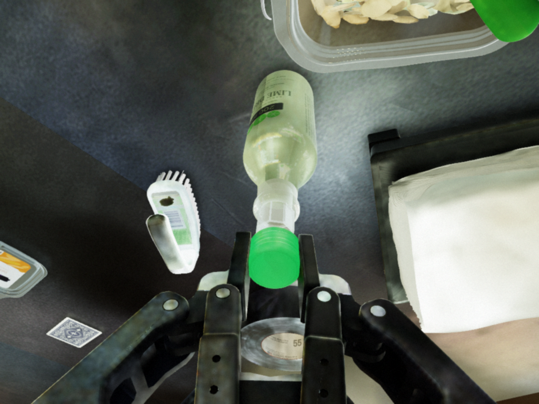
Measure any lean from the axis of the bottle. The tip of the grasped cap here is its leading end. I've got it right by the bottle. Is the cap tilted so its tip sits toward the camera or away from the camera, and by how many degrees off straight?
Tip away from the camera, 11°
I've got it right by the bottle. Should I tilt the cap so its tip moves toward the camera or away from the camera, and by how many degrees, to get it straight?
Tip toward the camera, 11°
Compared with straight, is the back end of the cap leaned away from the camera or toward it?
Toward the camera
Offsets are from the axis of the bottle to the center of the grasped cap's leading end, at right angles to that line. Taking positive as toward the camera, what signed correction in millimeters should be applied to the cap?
+4 mm
